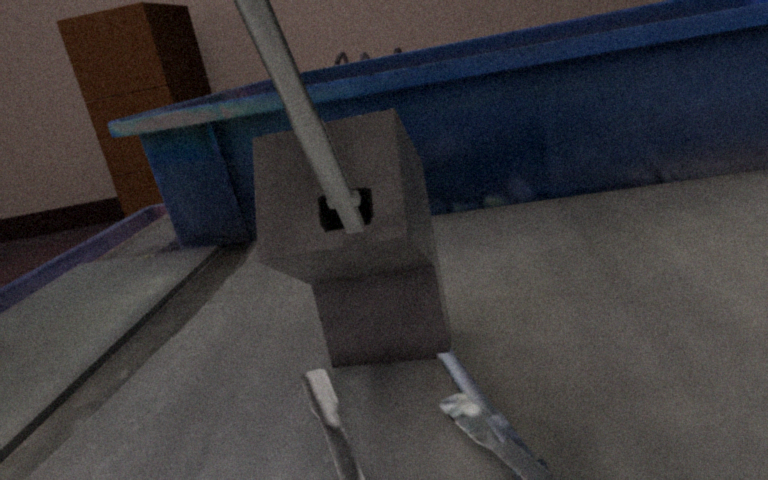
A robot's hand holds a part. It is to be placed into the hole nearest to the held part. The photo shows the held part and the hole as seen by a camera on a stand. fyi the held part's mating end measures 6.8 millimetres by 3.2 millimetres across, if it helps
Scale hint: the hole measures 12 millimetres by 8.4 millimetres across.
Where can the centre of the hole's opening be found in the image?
(345, 209)
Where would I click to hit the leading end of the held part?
(355, 228)
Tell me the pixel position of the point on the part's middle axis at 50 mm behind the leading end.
(271, 38)
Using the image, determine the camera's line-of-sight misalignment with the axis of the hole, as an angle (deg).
24.3 degrees
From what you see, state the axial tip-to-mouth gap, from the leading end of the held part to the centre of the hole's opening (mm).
3 mm
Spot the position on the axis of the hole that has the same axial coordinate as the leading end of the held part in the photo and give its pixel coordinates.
(341, 206)
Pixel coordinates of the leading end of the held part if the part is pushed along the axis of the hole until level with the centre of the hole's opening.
(359, 231)
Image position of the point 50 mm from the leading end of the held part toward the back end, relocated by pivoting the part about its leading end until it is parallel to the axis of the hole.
(256, 144)
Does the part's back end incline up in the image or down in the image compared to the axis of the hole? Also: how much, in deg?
Up, 23.5 degrees
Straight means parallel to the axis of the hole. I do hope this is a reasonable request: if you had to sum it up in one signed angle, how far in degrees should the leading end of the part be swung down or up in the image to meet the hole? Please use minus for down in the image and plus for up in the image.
+23.5°
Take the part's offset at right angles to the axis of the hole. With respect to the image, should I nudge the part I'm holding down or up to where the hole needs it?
up
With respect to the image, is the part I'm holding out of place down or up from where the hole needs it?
down
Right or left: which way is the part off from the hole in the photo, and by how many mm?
Right, 3 mm
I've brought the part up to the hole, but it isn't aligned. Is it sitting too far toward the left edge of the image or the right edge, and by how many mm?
The right edge, 3 mm
